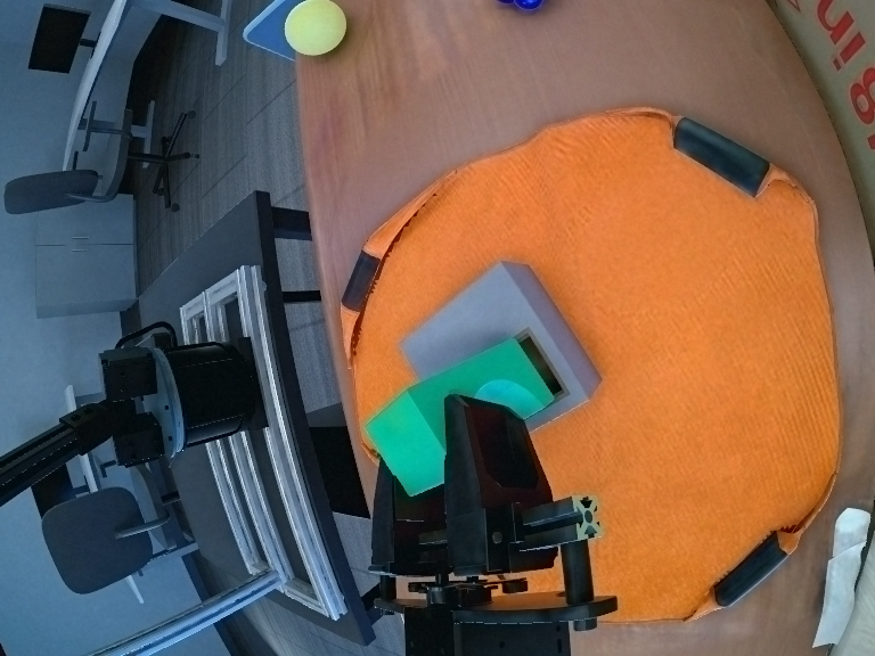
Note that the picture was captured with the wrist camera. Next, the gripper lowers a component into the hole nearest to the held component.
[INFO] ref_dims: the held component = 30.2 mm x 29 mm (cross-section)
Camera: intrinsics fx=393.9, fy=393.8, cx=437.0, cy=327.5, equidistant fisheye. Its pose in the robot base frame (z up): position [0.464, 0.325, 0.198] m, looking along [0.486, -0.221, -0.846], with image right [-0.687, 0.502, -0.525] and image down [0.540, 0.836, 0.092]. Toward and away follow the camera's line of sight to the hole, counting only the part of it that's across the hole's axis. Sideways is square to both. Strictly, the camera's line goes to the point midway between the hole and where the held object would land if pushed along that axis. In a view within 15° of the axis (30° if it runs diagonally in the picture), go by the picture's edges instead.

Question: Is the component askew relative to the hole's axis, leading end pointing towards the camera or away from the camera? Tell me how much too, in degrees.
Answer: Towards, 13°
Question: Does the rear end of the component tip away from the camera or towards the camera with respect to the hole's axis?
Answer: Away
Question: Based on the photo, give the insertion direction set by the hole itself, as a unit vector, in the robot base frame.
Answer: [0.00, 0.00, -1.00]
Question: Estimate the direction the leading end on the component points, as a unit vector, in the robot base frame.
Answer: [-0.22, -0.02, -0.98]
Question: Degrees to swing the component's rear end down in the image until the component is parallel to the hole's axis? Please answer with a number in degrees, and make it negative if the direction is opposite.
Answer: -1
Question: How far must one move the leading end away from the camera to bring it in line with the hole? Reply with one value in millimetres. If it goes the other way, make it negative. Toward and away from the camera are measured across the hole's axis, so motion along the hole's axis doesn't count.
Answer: -0.1
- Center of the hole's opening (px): (517, 380)
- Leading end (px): (509, 384)
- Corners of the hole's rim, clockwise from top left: (474, 369), (527, 332), (564, 392), (507, 424)
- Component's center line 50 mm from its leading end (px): (428, 436)
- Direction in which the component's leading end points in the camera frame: [0.65, -0.23, 0.72]
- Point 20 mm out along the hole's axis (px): (499, 391)
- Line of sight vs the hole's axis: 24°
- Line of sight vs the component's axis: 38°
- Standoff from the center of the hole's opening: 8.8 mm
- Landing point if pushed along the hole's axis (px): (517, 380)
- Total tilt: 13°
